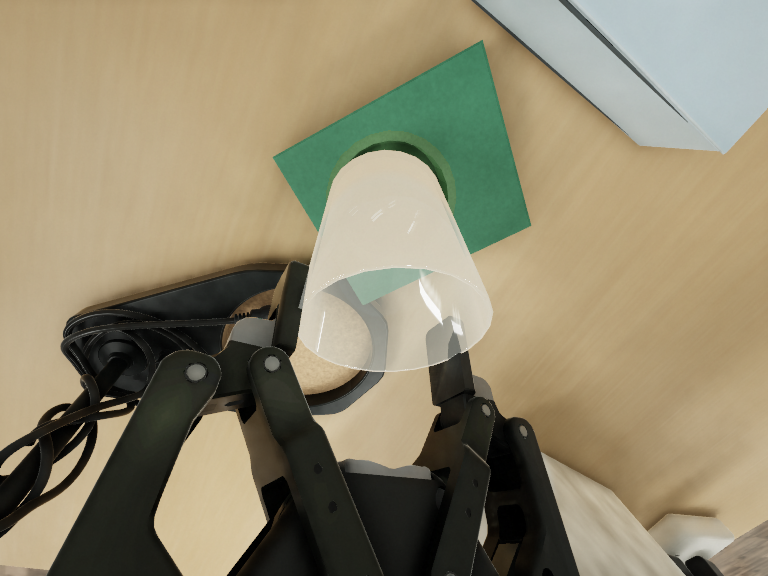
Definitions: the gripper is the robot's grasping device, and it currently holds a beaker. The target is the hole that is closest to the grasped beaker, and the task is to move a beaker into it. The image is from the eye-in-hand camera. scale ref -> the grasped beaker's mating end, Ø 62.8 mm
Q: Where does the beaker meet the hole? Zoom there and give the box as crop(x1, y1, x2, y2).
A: crop(240, 80, 620, 460)
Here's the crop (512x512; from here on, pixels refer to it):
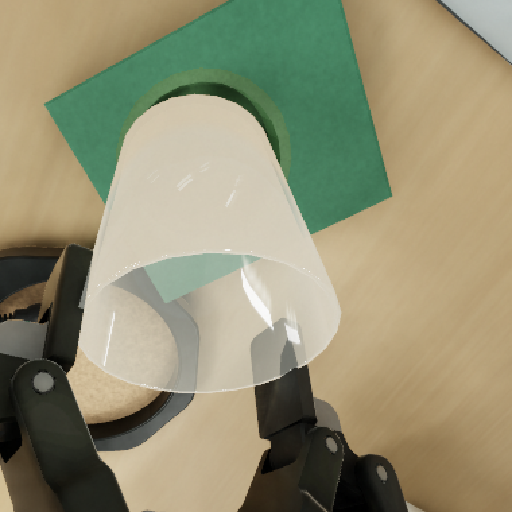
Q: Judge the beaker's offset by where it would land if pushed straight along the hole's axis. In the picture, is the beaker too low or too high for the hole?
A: It's too high in the picture.
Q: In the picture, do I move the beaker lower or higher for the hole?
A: Move it lower in the picture.
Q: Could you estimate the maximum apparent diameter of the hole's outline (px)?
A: 157
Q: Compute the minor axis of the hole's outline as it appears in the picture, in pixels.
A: 151
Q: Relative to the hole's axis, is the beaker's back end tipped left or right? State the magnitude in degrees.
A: 3° left
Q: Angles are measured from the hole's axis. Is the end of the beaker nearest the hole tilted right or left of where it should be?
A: right
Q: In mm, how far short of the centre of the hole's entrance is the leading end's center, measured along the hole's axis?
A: Unclear when looking along the axis: about 0 to 18 mm. A side view would help.
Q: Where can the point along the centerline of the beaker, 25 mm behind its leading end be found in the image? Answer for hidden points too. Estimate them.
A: (198, 207)
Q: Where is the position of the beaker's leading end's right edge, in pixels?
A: (269, 166)
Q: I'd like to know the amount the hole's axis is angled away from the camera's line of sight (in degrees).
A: 14
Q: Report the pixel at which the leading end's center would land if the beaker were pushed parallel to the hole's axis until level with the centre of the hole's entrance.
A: (192, 159)
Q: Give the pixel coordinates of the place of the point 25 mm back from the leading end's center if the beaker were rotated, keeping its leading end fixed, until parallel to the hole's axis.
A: (202, 181)
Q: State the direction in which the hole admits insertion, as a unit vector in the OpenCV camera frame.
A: [-0.09, -0.45, 0.89]
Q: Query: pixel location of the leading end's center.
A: (195, 166)
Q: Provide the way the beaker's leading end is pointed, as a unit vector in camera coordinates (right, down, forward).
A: [-0.04, -0.77, 0.63]
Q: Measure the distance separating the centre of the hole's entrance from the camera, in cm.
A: 19.2 cm
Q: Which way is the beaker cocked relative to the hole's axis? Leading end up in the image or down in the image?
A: up
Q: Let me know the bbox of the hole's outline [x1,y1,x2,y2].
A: [128, 81, 280, 237]
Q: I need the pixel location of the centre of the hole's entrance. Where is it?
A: (205, 165)
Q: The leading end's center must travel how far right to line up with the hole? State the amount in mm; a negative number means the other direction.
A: +5.4
